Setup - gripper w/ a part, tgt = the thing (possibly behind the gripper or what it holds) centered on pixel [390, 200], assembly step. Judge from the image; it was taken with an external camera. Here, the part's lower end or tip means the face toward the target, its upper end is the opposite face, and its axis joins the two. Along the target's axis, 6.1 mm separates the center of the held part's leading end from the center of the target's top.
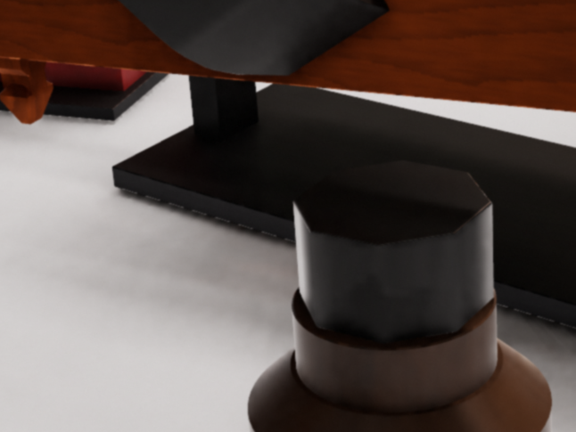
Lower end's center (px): (363, 162)
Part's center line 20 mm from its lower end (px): (352, 45)
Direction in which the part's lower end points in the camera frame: [0.15, 0.89, 0.42]
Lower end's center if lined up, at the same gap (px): (388, 166)
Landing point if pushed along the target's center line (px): (365, 196)
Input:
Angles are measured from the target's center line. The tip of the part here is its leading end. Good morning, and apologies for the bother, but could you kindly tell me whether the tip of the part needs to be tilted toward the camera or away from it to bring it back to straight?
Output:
Away
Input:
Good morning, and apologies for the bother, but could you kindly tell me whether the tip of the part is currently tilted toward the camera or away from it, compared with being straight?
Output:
Toward
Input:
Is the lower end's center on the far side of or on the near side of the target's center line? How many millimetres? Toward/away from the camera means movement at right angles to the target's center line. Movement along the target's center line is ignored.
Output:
Far side, 2.1 mm
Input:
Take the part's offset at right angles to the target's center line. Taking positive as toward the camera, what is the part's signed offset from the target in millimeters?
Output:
-2.1 mm
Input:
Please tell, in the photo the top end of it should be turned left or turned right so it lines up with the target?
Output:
right
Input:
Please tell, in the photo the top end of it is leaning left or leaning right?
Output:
left
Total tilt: 3°
